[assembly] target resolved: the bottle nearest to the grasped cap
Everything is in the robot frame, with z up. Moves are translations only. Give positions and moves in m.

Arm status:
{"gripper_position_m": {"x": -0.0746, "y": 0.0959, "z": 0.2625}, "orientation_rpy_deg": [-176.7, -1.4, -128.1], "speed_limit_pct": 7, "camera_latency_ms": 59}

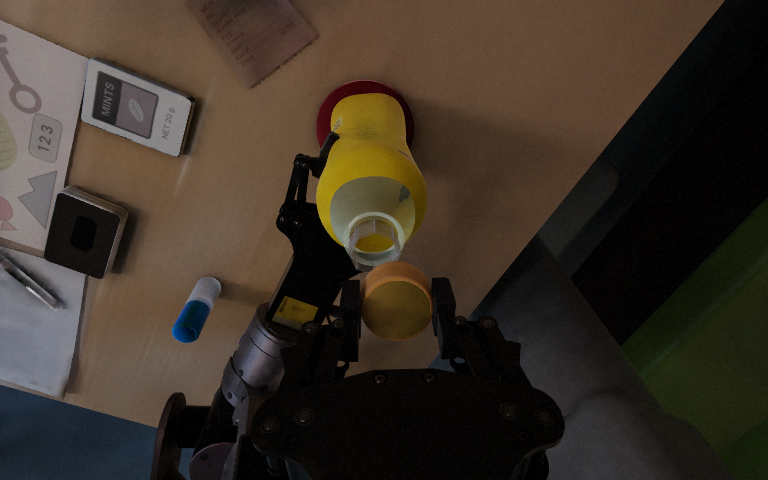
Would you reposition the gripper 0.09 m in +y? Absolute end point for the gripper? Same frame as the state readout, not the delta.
{"x": -0.0746, "y": 0.1859, "z": 0.2625}
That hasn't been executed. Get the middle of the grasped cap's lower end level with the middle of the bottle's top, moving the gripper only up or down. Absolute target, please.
{"x": -0.0746, "y": 0.0959, "z": 0.2362}
